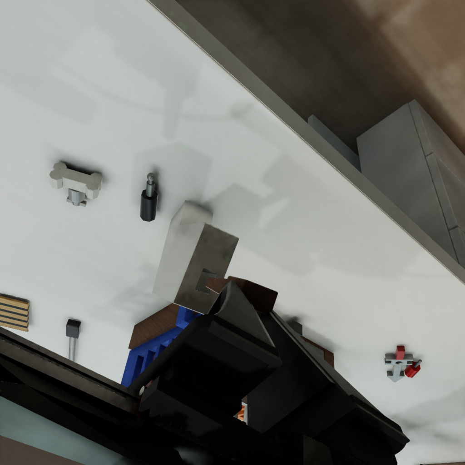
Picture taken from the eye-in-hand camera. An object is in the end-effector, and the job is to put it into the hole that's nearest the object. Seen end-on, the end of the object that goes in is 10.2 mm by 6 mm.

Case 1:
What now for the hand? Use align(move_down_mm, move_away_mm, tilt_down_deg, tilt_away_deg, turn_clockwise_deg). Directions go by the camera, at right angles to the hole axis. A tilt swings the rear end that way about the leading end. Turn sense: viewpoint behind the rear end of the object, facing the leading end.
align(-0.3, 3.5, -1, -1, 1)
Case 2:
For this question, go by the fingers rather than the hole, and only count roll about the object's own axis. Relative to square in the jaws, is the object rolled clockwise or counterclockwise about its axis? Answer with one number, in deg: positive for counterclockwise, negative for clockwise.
11
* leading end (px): (211, 283)
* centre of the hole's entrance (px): (206, 281)
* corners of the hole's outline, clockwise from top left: (203, 267), (217, 273), (208, 295), (194, 289)
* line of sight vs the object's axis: 21 degrees
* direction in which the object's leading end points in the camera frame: [-0.39, 0.00, 0.92]
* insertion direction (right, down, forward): [-0.39, 0.02, 0.92]
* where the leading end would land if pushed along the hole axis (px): (200, 280)
